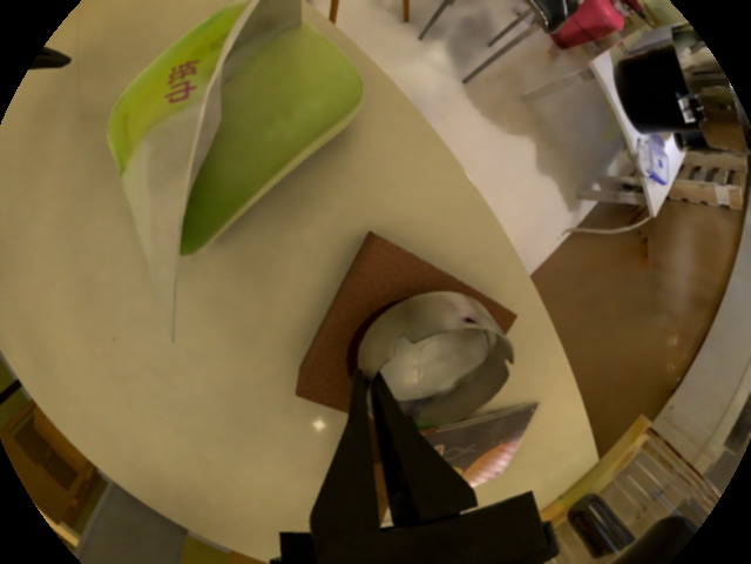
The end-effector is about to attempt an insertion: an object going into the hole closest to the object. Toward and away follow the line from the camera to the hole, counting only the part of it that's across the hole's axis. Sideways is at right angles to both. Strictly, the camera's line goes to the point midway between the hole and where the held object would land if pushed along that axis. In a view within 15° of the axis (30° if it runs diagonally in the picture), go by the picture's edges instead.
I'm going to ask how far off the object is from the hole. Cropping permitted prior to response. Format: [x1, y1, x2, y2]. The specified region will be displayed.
[310, 190, 620, 500]
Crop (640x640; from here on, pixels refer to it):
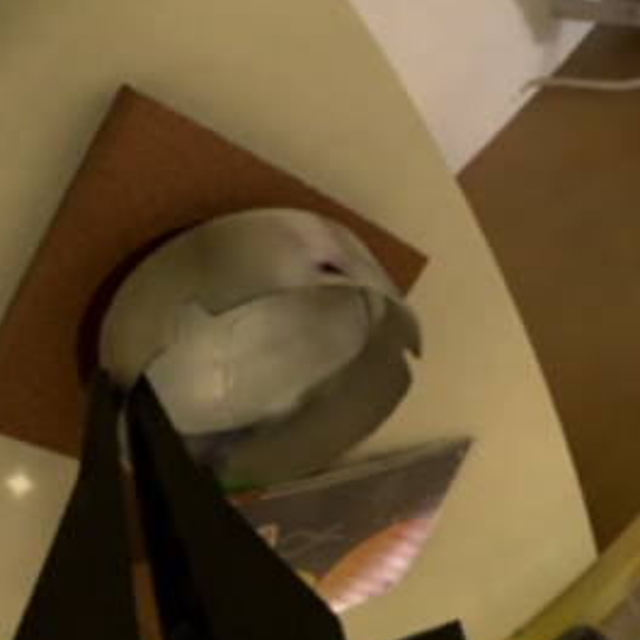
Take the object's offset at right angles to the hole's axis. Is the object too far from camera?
No
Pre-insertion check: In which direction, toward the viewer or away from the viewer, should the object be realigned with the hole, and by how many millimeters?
Away from the viewer, 7.5 mm
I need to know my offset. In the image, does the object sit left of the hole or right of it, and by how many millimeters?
Right of it, 10.7 mm
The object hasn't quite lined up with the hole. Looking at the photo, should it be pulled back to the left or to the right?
It should be pulled back to the left.
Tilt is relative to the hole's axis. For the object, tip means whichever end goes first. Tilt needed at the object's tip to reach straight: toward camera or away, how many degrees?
Away, 12°
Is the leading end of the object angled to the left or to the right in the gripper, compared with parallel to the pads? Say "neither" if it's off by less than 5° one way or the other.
neither
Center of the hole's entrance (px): (212, 348)
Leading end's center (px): (243, 328)
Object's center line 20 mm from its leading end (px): (264, 380)
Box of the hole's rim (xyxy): [75, 220, 334, 450]
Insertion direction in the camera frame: [-0.15, -0.27, 0.95]
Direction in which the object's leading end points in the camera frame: [-0.15, -0.49, 0.86]
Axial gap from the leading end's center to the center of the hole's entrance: 9.8 mm
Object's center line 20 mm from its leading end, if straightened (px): (267, 365)
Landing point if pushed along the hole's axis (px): (232, 312)
